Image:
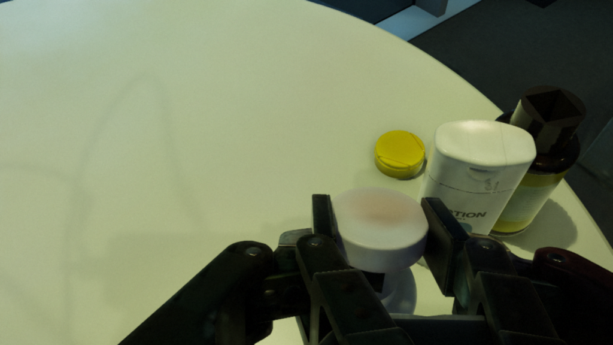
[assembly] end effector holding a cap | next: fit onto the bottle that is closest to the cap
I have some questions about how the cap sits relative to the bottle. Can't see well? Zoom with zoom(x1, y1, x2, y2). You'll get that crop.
zoom(280, 165, 460, 345)
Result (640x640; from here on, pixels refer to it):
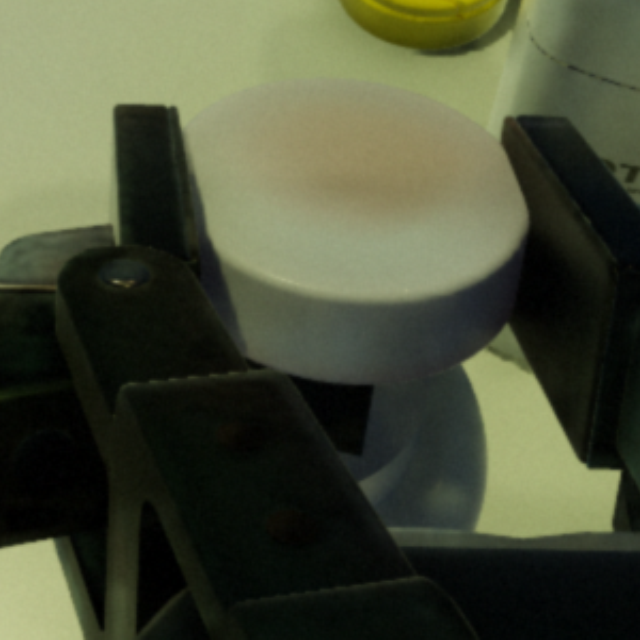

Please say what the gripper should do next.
Tilt the cap's upper end 21.0° to the near side, pivoting on its bottom. Move the cap 3 mm left. Then guide it straight on.
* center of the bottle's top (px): (293, 361)
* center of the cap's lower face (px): (336, 259)
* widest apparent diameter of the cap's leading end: 357 px
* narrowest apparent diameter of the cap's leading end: 229 px
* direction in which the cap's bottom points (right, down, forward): [-0.01, 0.85, 0.53]

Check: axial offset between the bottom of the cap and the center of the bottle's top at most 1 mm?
no
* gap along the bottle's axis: 28 mm
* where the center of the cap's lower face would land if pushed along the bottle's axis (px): (320, 363)
